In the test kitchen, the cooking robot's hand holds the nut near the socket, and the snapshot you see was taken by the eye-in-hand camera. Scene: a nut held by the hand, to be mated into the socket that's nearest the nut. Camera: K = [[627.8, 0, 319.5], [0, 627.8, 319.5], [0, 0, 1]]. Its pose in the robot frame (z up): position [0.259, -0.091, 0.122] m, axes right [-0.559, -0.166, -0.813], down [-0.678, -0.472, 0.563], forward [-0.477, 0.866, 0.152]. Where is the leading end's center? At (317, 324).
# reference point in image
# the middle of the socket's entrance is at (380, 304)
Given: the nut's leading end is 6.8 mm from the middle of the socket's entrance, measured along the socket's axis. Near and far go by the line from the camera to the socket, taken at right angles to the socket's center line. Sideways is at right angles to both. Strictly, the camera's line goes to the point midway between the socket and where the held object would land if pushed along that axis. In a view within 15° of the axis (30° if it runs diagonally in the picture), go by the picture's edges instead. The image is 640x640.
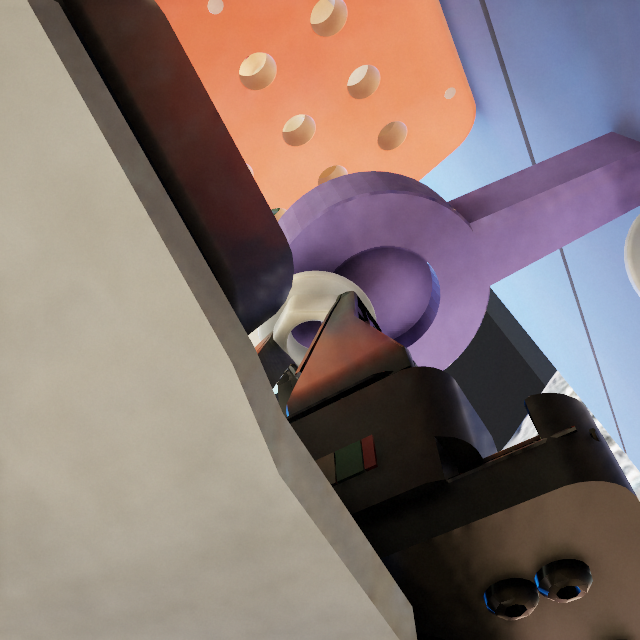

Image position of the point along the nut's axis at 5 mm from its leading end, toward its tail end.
(316, 332)
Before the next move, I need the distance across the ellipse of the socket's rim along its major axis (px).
125
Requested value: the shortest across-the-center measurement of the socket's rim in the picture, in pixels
106
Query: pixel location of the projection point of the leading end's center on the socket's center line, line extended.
(386, 315)
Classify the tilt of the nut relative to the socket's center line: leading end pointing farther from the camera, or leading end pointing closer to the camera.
farther
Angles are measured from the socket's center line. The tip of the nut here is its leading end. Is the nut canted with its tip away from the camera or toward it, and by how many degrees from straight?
Tip away from the camera, 6°
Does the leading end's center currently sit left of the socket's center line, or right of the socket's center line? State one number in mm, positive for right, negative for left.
-19
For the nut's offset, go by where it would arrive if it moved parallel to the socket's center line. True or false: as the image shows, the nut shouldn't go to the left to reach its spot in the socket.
True
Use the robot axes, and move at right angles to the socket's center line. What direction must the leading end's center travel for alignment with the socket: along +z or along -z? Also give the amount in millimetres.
17 mm -z
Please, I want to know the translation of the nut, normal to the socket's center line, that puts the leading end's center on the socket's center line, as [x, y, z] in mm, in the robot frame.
[-10.3, 0.0, -17.1]
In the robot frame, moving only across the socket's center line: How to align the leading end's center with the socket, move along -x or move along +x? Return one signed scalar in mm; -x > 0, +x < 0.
10
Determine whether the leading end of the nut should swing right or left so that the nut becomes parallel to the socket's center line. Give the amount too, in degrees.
11° left
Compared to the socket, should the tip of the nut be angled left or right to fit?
Left.
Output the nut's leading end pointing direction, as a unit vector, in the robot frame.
[-0.14, 0.98, -0.16]
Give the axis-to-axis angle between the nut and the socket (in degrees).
13
